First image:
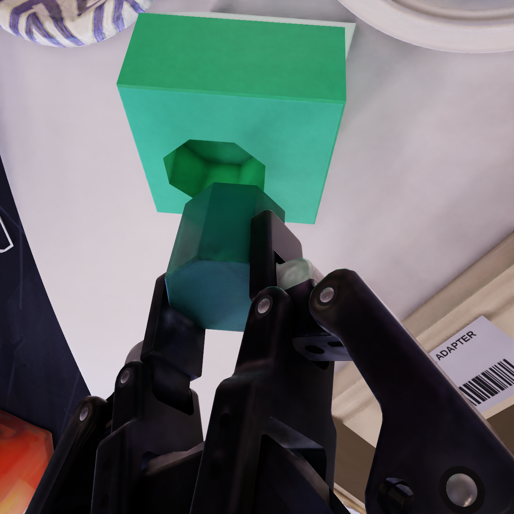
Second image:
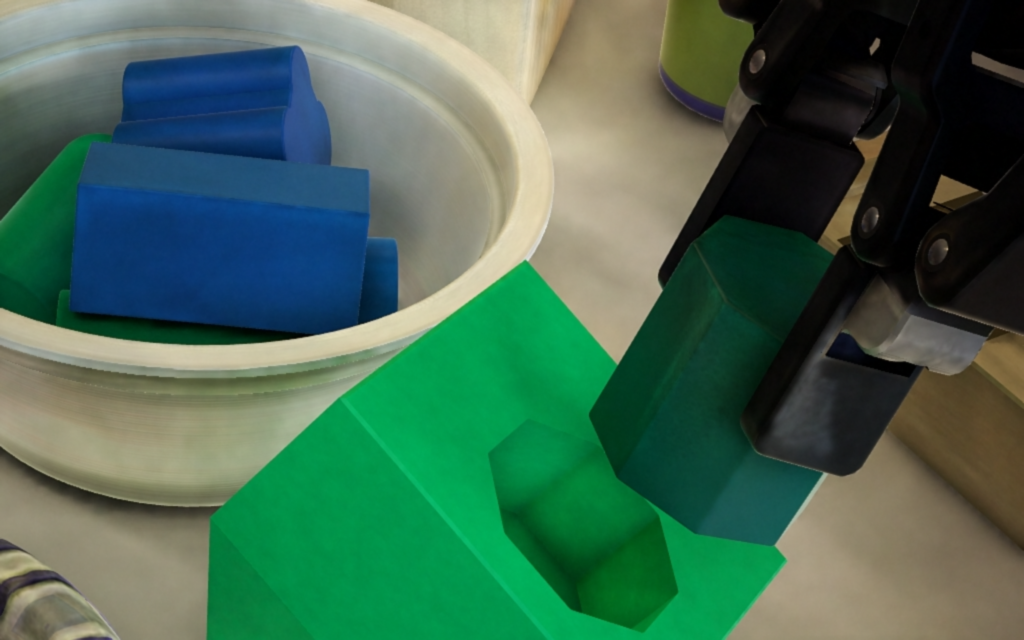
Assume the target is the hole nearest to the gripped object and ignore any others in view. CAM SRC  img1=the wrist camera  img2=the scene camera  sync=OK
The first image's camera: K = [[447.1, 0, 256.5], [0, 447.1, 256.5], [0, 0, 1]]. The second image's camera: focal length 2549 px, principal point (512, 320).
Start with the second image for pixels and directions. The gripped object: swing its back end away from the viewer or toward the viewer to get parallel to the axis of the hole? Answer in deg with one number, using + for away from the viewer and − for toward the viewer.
1
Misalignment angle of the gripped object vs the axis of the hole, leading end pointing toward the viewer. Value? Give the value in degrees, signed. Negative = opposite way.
-1
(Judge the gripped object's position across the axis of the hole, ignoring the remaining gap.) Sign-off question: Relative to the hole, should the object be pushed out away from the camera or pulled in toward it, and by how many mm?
In toward the camera, 10.2 mm
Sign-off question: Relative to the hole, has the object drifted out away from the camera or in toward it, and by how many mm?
Out away from the camera, 10.2 mm
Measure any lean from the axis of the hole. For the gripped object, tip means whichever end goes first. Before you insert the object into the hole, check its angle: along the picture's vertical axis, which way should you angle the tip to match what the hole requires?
Up
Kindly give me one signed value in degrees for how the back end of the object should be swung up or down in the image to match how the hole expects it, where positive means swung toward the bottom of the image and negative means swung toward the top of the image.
+16°
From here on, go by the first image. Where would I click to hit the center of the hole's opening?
(215, 175)
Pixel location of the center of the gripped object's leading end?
(235, 222)
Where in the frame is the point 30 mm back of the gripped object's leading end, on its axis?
(226, 279)
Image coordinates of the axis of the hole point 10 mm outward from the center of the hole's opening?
(212, 195)
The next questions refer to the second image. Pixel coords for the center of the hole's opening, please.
(584, 523)
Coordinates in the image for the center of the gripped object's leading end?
(695, 464)
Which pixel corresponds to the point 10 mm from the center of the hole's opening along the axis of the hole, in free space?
(622, 492)
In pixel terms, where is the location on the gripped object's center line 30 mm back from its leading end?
(779, 333)
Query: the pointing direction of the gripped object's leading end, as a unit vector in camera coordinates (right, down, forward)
[-0.43, 0.76, 0.49]
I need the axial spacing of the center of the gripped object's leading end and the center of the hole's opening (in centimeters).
1.89 cm
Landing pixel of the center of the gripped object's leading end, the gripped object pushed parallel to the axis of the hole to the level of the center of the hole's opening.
(623, 522)
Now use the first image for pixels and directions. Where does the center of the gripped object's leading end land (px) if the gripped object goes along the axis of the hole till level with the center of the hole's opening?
(239, 184)
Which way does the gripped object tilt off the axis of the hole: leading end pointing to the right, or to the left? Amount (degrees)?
Right, 2°
